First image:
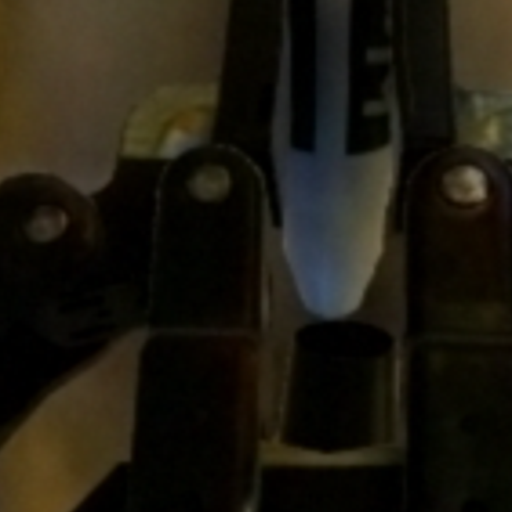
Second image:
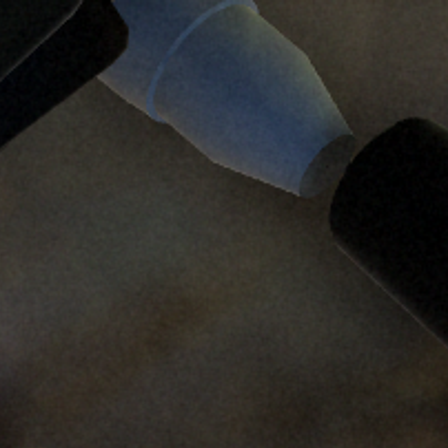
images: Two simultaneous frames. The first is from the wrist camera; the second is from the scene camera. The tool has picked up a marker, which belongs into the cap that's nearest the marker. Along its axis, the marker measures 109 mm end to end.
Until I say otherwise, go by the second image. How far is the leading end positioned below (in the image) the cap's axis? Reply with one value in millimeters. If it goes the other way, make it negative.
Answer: 2

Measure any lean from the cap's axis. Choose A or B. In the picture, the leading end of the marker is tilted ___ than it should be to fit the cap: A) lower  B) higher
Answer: A

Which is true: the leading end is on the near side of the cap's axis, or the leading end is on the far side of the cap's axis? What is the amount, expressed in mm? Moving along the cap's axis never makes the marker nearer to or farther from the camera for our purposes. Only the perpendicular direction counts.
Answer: 1 mm to the near side

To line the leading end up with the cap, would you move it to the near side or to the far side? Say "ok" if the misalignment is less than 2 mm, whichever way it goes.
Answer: ok

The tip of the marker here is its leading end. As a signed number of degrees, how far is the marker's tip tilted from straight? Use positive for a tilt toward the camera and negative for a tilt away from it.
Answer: -8°

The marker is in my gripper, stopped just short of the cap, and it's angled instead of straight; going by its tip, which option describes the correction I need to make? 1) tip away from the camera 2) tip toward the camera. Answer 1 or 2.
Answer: 2
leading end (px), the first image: x=331, y=302
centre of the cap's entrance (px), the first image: x=344, y=339
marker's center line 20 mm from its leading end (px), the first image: x=334, y=186
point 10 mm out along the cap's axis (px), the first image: x=348, y=280
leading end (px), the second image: x=327, y=166
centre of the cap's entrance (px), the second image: x=384, y=183
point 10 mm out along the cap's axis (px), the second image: x=316, y=132
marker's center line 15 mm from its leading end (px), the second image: x=224, y=78
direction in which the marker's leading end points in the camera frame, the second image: [0.70, 0.63, -0.34]
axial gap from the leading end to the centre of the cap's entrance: 6 mm
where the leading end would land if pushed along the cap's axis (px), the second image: x=368, y=196
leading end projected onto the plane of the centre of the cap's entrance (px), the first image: x=329, y=338
